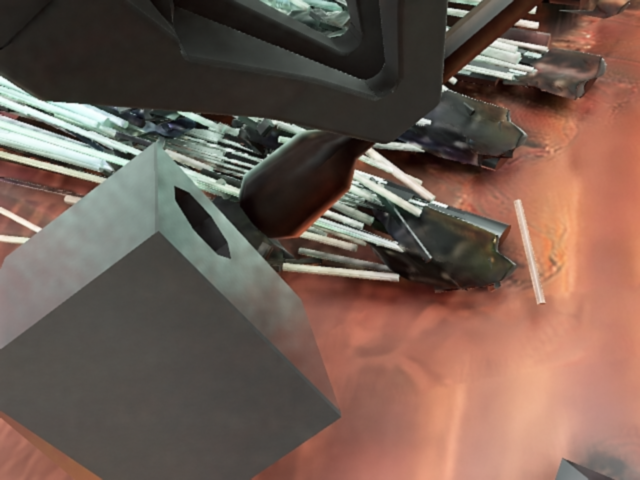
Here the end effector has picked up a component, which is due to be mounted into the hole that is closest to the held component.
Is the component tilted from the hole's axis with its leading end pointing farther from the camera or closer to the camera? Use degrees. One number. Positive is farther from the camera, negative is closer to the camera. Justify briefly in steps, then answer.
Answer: If it were straight, the component would be seen about 80° from end-on
It's seen about 76° from end-on
Its tail end leans 80 - 76 = 4° closer to the camera, so its leading end points farther from the camera
=> 4
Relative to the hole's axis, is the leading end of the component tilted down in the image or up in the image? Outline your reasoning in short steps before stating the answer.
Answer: Leading end at [257, 218]
50 mm back along its center line: [439, 63]
If it were straight, that would be at [447, 77]
The difference has a component of 16.9 px up in the image
At about 4.88 px/mm, that's 16.9 / 4.88 = 3.5 mm
Its tail end leans asin(3.5 / 50) = 4° that way, so its leading end points down in the image
=> Down
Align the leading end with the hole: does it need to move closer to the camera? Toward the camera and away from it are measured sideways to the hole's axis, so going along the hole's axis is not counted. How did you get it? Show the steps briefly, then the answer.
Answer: Leading end at [257, 218], hole at [202, 222]
Gap along the axis ≈ 11.4 mm
Pushed straight in, it lands at [216, 248]
Its miss has a component of 5.2 px closer to the camera
Scale that way ≈ 1.1 px/mm
Offset = 5.2 / 1.1 = 4.7 mm
=> No
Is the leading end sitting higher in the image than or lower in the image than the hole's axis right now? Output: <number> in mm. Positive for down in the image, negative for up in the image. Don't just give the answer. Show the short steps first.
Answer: Leading end at [257, 218], hole at [202, 222]
Gap along the axis ≈ 11.4 mm
Pushed straight in, it lands at [216, 248]
Its miss has a component of 28.9 px down in the image
Scale that way ≈ 4.52 px/mm
Offset = 28.9 / 4.52 = 6.4 mm
=> 6.4
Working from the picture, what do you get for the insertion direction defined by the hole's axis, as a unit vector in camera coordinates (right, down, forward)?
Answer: [-0.80, 0.58, 0.12]
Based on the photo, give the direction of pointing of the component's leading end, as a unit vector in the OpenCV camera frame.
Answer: [-0.76, 0.62, 0.20]
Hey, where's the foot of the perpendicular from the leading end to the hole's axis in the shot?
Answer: [242, 192]
